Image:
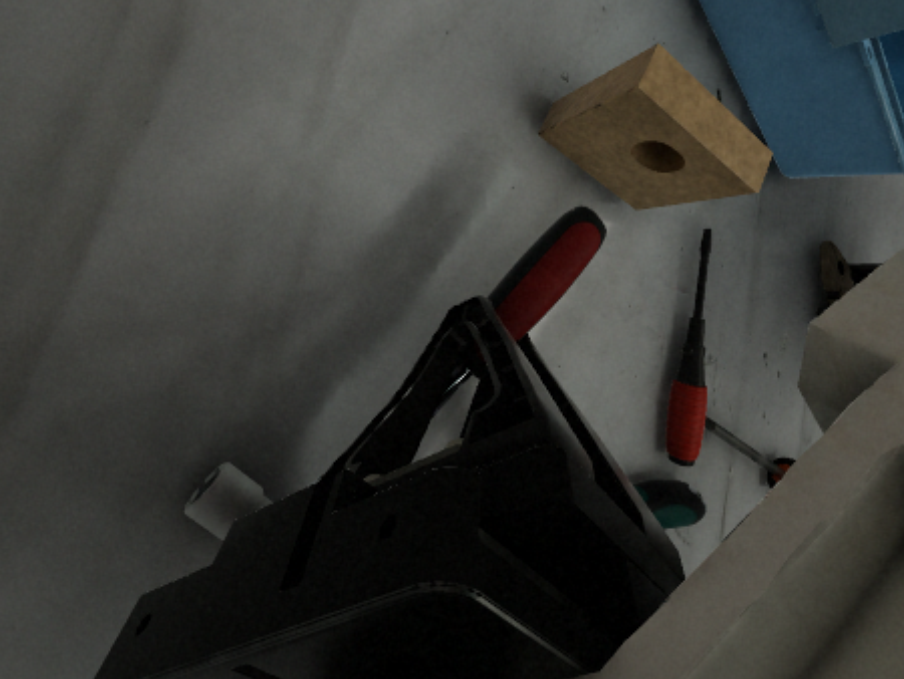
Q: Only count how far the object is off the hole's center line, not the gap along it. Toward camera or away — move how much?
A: 4.6 mm away from the camera.
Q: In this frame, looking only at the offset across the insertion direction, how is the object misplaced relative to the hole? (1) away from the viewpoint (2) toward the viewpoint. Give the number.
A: 2
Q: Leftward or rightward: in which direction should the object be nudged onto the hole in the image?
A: Rightward
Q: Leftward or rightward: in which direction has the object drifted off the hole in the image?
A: Leftward
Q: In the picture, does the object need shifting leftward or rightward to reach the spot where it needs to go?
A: It needs shifting rightward.
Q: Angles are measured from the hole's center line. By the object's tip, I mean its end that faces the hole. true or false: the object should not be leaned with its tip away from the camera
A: true
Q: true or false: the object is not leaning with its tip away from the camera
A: false
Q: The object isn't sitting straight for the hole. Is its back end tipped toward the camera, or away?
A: Toward
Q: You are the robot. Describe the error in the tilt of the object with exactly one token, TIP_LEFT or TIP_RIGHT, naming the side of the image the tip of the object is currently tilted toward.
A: TIP_RIGHT
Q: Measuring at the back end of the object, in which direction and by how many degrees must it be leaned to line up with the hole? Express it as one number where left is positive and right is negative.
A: -16°
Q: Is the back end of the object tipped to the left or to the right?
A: left
